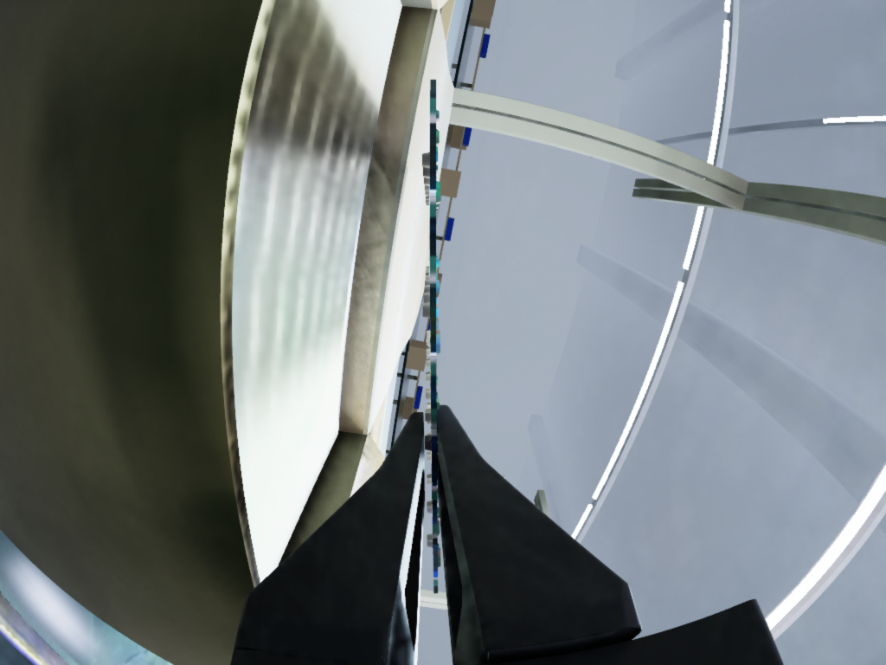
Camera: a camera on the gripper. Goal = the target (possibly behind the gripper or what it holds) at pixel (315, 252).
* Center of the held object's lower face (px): (425, 326)
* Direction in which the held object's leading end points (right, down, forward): [-1.00, 0.01, -0.03]
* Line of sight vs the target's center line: 71.6 degrees
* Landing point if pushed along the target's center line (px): (312, 305)
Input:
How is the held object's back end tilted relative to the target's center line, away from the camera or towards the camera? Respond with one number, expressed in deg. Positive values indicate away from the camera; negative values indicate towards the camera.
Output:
1.4
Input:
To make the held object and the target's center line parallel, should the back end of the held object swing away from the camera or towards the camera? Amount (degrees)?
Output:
Towards, 1.4 degrees
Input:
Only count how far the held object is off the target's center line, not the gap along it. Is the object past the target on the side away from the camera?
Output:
Yes
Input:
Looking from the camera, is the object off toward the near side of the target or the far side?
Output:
Far side
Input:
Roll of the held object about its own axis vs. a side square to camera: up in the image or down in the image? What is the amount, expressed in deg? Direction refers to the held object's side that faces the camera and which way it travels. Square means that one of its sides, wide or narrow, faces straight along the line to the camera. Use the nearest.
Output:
Down, 12.7 degrees
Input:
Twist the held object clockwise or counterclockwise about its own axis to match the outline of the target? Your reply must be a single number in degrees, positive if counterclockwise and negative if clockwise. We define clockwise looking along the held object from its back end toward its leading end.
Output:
6.8
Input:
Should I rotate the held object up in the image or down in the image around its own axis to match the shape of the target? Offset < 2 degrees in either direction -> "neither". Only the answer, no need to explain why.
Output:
Down
